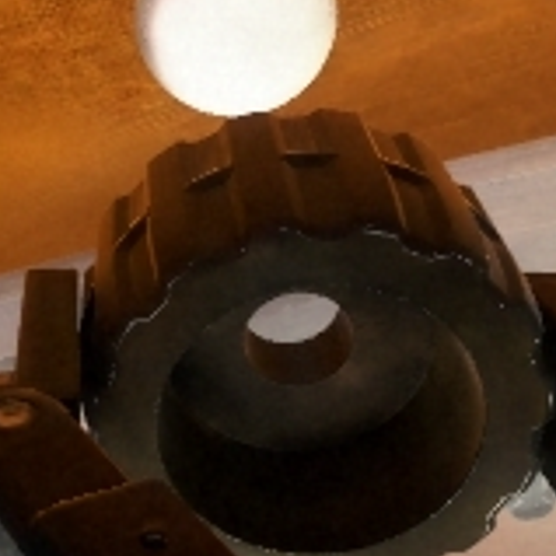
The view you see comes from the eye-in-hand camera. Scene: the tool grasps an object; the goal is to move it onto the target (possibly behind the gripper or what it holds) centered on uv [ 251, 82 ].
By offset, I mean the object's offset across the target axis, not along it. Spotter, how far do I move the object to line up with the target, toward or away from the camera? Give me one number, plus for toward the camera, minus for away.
+3 mm
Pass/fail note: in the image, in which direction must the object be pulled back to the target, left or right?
Right
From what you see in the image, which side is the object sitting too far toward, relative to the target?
The left
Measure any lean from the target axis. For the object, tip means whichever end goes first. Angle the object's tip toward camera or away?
toward
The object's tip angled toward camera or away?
away
